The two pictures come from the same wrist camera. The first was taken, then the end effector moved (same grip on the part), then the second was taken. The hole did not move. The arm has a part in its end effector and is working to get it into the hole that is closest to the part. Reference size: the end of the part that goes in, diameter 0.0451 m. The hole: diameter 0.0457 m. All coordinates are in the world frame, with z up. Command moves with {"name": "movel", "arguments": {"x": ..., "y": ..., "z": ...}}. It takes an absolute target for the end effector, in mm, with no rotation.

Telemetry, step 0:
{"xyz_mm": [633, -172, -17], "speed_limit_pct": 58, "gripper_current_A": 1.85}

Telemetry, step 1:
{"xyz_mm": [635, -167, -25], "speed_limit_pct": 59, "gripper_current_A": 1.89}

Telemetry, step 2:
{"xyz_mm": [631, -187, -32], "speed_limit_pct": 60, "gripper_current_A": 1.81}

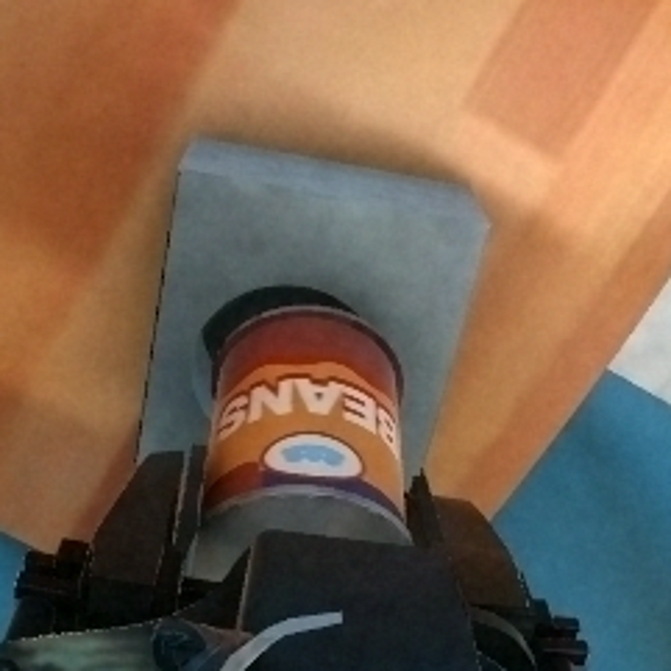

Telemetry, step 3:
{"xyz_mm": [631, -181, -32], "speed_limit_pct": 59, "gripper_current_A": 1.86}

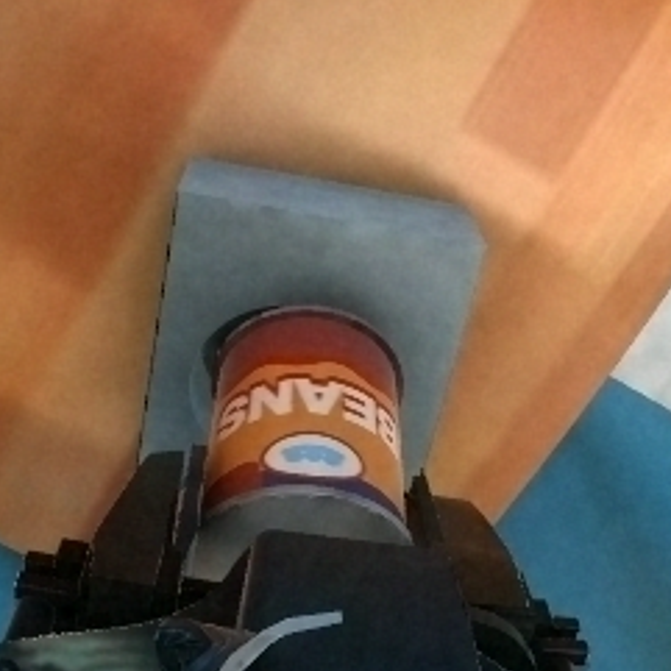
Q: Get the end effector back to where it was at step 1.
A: {"name": "movel", "arguments": {"x": 635, "y": -167, "z": -25}}

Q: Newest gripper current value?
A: 1.86 A
